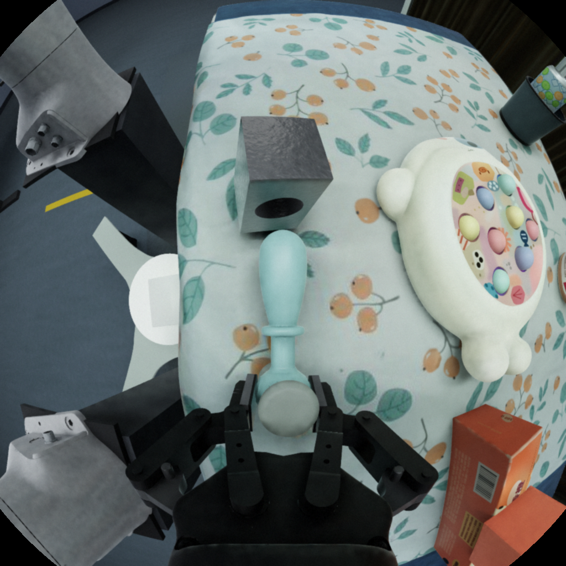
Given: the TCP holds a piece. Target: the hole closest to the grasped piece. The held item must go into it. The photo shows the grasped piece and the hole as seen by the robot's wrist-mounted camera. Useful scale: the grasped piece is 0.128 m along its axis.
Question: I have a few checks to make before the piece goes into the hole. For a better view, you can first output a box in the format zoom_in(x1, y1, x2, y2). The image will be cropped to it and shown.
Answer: zoom_in(180, 130, 420, 370)
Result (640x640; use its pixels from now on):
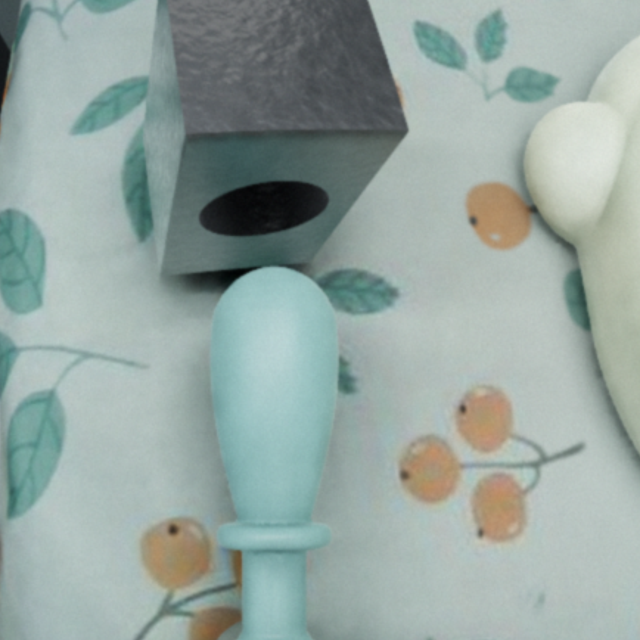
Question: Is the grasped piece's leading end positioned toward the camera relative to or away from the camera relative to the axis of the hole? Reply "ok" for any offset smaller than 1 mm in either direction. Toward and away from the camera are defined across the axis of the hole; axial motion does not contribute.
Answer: Away
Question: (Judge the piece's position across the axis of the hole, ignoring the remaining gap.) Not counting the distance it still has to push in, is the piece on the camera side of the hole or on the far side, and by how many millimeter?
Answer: On the far side, 8.7 mm.
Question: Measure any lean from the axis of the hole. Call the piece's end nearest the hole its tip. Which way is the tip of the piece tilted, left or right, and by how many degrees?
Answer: Right, 10.0 degrees
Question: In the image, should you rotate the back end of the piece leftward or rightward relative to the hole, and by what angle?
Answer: Rightward, 10.0°
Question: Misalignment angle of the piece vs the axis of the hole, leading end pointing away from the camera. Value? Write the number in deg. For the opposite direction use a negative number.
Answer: 0.6
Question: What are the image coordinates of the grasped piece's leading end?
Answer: (274, 269)
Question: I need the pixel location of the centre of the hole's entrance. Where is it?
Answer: (264, 210)
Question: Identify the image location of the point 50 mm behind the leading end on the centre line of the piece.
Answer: (273, 465)
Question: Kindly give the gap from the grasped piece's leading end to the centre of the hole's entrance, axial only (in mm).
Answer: 13.1 mm
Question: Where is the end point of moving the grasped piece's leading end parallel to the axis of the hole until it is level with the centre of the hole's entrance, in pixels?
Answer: (266, 223)
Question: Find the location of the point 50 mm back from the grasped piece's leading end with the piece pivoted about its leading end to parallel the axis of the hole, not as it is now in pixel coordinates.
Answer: (309, 462)
